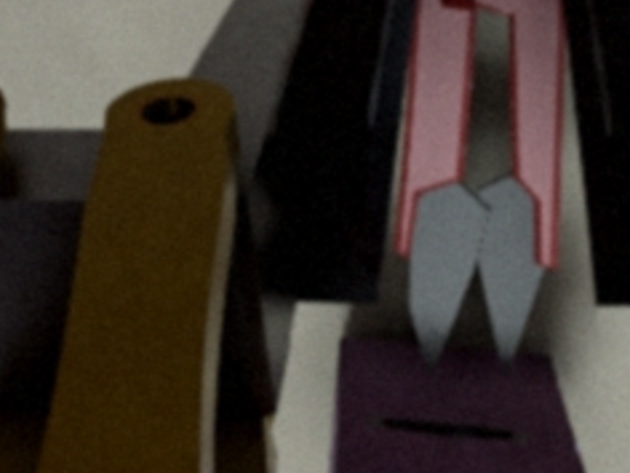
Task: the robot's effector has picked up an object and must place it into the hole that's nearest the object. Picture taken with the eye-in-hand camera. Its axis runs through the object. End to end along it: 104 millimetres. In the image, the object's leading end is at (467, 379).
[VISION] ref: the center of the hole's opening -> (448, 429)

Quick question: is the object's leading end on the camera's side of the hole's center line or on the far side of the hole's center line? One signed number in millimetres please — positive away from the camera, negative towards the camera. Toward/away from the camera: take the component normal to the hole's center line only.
9.2
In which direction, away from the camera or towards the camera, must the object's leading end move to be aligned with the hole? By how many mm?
towards, 9.2 mm
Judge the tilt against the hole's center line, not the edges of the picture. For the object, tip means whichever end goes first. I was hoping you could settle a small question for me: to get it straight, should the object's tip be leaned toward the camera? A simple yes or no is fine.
Yes
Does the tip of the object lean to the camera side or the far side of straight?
It leans to the far side, by 9°.
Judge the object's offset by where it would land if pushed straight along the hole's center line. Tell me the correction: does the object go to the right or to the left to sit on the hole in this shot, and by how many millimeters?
To the left, 1.8 millimeters
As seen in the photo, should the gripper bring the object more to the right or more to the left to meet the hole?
It should bring it more to the left.
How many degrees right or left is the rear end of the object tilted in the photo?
4° left.
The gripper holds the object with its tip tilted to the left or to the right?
The tip is tilted to the right.
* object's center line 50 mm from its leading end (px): (485, 91)
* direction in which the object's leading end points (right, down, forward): [-0.05, 0.89, 0.46]
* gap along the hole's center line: 4.5 mm
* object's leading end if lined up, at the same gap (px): (452, 405)
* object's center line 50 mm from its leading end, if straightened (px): (512, 78)
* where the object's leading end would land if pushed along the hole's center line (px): (463, 403)
